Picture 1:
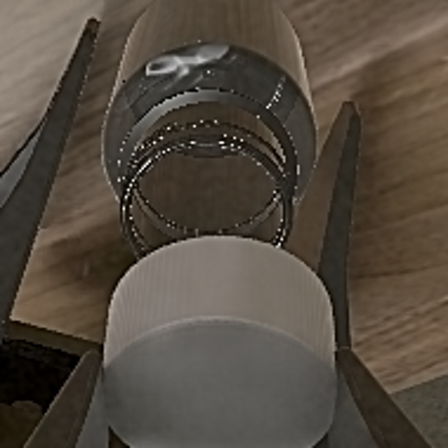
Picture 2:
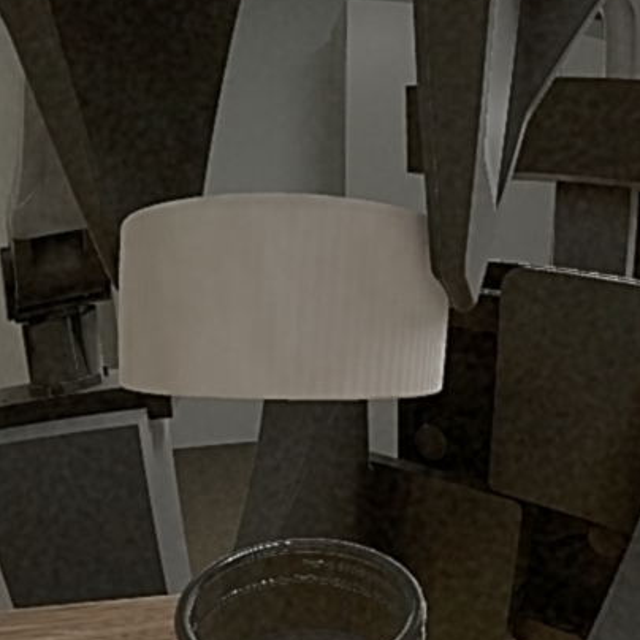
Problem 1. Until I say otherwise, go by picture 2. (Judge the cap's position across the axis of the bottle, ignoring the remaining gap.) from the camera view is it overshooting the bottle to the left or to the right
to the left
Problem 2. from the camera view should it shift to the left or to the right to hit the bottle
to the right
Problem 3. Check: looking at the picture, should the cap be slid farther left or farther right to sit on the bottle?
Farther right
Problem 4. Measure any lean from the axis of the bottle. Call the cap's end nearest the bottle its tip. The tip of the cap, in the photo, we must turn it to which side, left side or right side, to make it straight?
right
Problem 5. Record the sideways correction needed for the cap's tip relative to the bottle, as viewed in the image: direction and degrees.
Right, 4°
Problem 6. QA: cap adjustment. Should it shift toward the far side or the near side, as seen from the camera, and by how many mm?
Near side, 5.1 mm
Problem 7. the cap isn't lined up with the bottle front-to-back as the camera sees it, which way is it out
back, away from the camera
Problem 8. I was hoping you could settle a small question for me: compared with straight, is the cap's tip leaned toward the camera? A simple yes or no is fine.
Yes
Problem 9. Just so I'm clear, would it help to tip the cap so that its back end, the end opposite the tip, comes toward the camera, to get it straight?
Yes
